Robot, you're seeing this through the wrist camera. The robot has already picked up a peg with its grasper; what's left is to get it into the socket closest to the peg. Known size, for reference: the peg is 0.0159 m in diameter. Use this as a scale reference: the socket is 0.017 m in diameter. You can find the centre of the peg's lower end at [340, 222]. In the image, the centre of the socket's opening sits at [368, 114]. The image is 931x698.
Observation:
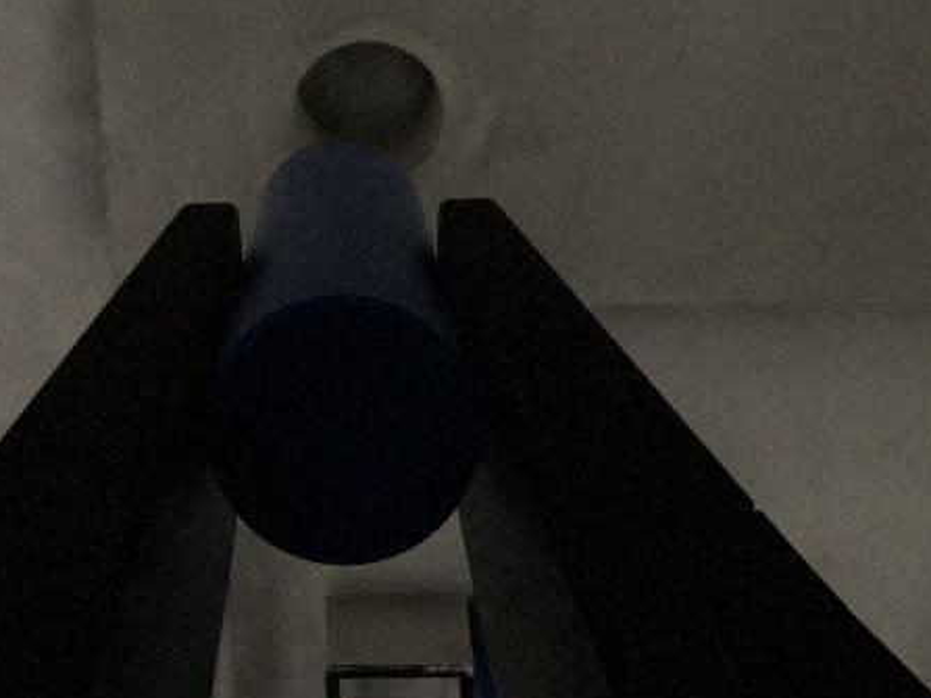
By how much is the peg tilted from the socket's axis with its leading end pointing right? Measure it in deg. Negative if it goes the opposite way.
0
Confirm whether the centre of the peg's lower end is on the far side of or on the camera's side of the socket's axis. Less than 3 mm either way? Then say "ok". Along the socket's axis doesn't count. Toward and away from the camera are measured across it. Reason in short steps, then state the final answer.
Leading end at [340, 222], socket at [368, 114]
Gap along the axis ≈ 25.3 mm
Pushed straight in, it lands at [339, 127]
Its miss has a component of 12.6 px away from the camera
Scale that way ≈ 8.29 px/mm
Offset = 12.6 / 8.29 = 1.5 mm
Final answer: ok
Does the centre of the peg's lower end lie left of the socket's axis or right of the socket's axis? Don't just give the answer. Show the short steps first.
Leading end at [340, 222], socket at [368, 114]
Gap along the axis ≈ 25.3 mm
Pushed straight in, it lands at [339, 127]
Its miss has a component of 28.9 px left
Scale that way ≈ 8.75 px/mm
Offset = 28.9 / 8.75 = 3.3 mm
Final answer: left
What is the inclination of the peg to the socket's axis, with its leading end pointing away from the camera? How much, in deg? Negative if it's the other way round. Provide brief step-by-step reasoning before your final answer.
If it were straight, the peg would be seen about 25° from end-on
It's seen about 14° from end-on
Its rear end leans 25 - 14 = 11° towards the camera, so its leading end points away from the camera
Final answer: +11
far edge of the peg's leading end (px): [343, 304]
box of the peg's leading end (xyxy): [257, 139, 423, 304]
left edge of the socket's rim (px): [292, 116]
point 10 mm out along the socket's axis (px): [370, 146]
